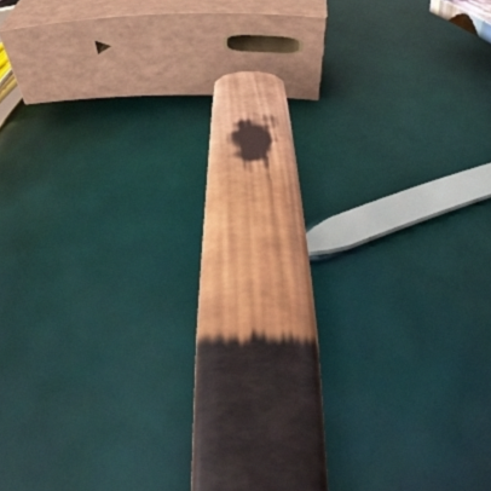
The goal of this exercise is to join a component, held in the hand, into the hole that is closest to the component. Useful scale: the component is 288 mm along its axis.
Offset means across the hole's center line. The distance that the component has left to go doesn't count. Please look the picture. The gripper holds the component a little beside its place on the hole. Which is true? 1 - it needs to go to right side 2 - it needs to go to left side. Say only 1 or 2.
1
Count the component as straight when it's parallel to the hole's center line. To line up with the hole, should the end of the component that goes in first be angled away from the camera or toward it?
toward
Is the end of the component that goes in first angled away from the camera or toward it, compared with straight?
away
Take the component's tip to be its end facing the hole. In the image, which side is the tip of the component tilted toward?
Left
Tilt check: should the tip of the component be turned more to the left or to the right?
right
